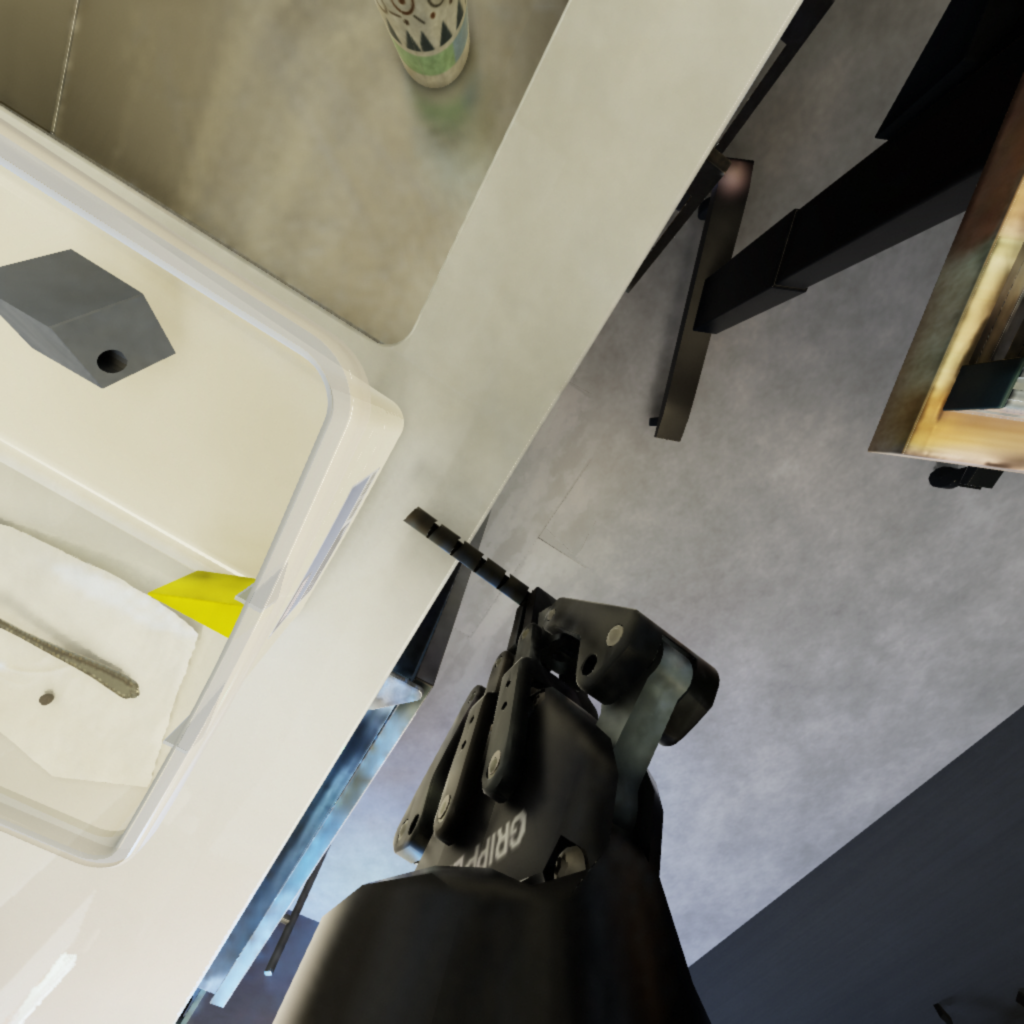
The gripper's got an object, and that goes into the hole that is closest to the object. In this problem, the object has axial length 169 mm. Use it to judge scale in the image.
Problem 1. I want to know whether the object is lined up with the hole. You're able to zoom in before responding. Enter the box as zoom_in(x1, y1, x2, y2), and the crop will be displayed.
zoom_in(0, 100, 600, 700)
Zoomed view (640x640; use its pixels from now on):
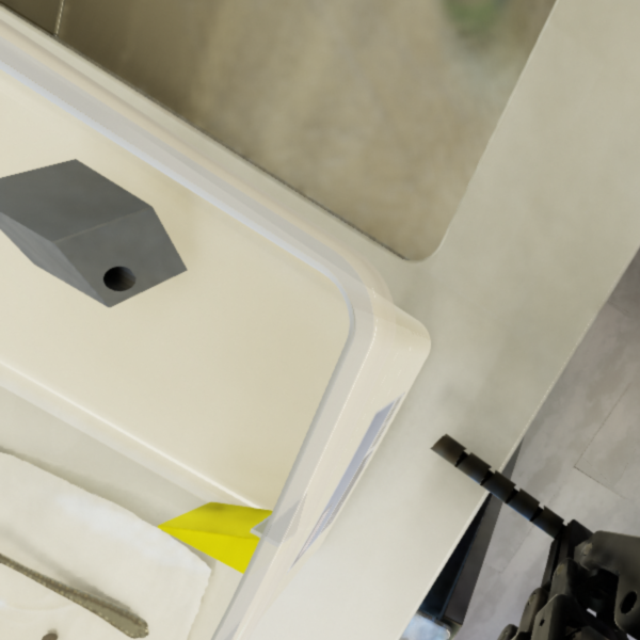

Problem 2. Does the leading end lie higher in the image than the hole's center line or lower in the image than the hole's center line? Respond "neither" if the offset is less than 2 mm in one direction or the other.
Higher

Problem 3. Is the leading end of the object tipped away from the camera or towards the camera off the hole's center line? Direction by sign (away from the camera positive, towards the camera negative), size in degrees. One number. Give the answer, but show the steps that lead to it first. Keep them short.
If it were straight, the object would be seen about 82° from end-on
It's seen about 81° from end-on
Its back end leans 82 - 81 = 1° towards the camera, so its leading end points away from the camera
Answer: 1

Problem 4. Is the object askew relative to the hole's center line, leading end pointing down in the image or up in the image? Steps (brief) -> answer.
Leading end at (437, 440)
50 mm back along its center line: (518, 499)
If it were straight, that would be at (522, 491)
The difference has a component of 8.8 px down in the image
At about 1.99 px/mm, that's 8.8 / 1.99 = 4.4 mm
Its back end leans asin(4.4 / 50) = 5° that way, so its leading end points up in the image
Answer: Up

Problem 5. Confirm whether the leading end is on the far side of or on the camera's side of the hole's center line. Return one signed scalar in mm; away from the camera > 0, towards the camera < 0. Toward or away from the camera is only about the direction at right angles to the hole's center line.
4.7

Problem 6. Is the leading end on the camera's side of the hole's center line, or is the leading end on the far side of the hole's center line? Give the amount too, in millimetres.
Far side, 4.7 mm
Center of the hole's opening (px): (120, 279)
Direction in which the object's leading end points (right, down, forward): [-0.80, -0.60, -0.07]
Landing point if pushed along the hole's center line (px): (148, 266)
